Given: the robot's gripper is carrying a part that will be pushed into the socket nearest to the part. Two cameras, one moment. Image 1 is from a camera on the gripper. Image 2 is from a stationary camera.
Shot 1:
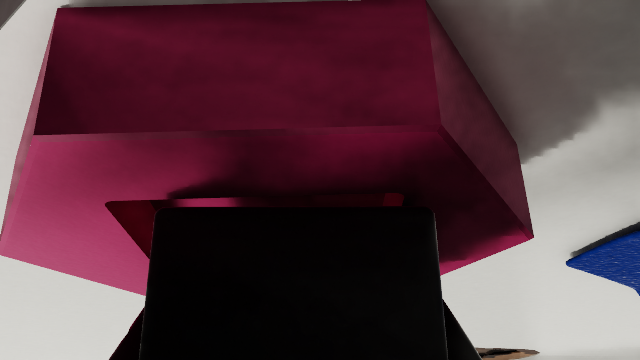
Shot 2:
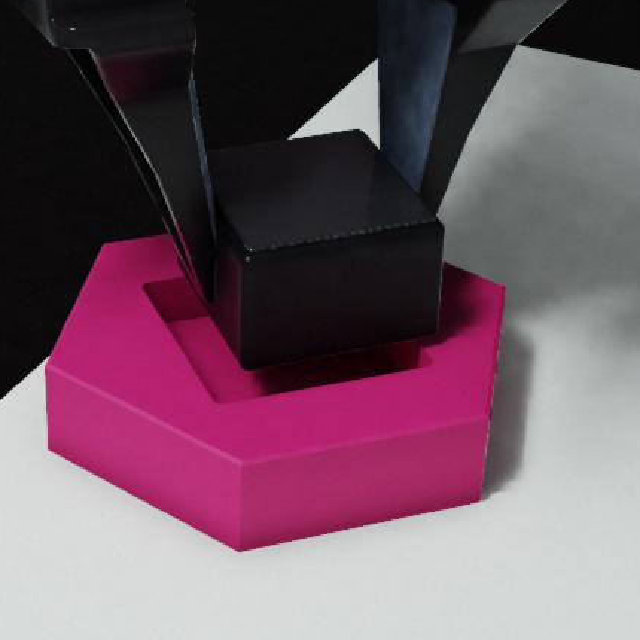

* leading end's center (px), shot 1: (297, 248)
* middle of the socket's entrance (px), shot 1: (266, 247)
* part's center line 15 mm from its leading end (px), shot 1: (297, 321)
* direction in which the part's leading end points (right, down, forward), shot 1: [-0.01, -0.91, 0.41]
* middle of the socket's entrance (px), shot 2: (284, 323)
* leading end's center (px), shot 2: (303, 301)
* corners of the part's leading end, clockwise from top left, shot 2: (175, 266), (358, 235), (439, 338), (242, 375)
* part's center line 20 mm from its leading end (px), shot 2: (306, 227)
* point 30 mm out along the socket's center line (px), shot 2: (288, 209)
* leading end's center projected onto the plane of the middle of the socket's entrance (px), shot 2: (303, 308)
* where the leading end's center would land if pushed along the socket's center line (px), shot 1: (297, 239)
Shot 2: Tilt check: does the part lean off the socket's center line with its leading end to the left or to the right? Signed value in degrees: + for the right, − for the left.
0.8
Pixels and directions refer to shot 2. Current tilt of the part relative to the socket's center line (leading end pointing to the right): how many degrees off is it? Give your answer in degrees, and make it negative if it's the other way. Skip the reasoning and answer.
0.8
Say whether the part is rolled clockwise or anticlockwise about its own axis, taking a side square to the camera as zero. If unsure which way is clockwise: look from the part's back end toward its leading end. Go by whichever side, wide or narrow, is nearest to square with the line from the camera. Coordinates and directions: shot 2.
anticlockwise
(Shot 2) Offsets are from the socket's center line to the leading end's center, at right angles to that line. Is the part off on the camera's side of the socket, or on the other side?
the other side
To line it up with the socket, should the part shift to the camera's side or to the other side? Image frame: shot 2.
the camera's side
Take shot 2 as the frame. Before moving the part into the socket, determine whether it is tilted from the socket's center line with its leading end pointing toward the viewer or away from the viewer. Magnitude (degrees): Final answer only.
away, 1.1°
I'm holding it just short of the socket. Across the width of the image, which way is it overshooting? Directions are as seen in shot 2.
To the right.
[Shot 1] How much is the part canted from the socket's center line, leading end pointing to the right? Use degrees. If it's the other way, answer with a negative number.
1.1
